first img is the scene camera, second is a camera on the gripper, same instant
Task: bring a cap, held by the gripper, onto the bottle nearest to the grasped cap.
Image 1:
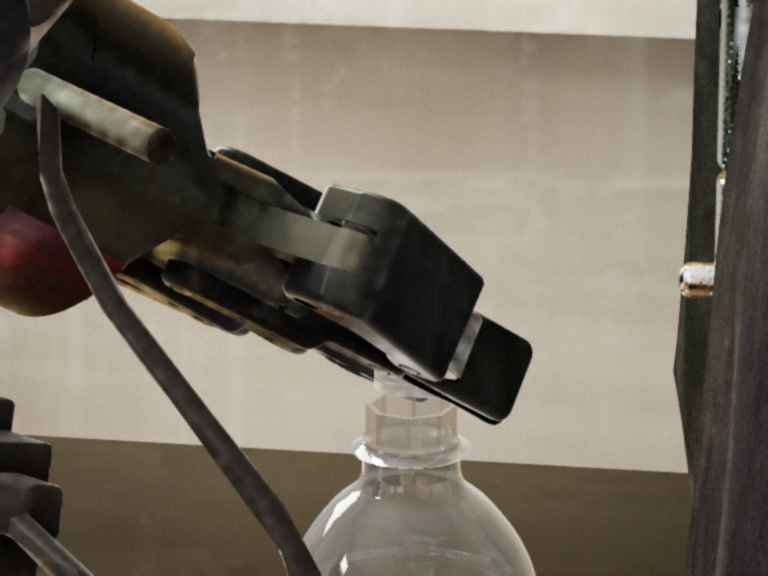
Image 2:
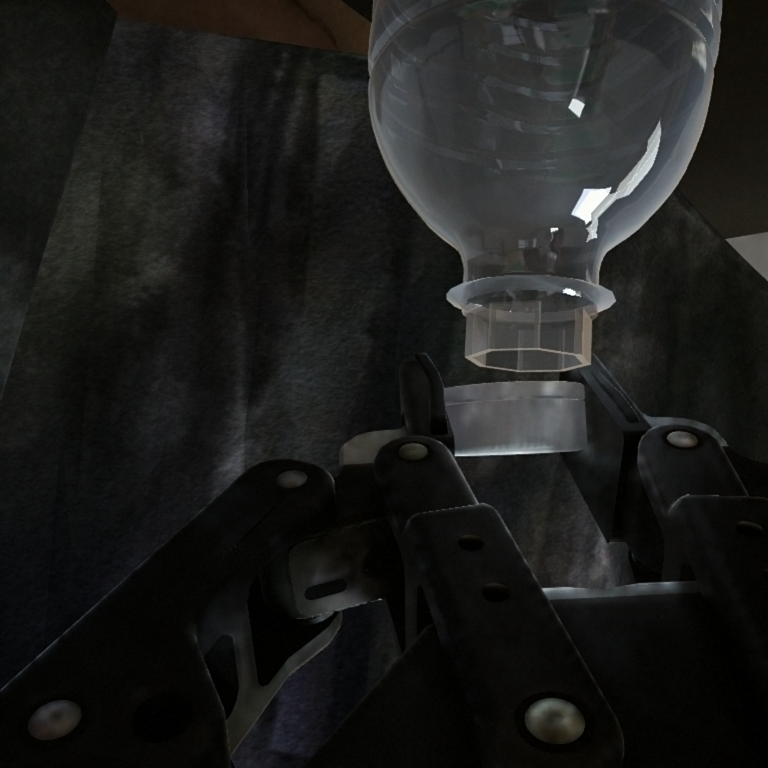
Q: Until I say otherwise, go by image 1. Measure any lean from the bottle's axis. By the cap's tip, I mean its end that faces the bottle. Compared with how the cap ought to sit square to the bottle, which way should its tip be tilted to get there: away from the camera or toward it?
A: Away from the camera
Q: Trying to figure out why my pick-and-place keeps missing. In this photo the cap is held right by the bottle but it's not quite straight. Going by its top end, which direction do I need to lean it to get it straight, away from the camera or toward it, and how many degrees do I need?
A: Toward the camera, 7°
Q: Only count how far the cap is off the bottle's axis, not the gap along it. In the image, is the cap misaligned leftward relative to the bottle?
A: No
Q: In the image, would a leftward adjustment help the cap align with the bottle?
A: Yes
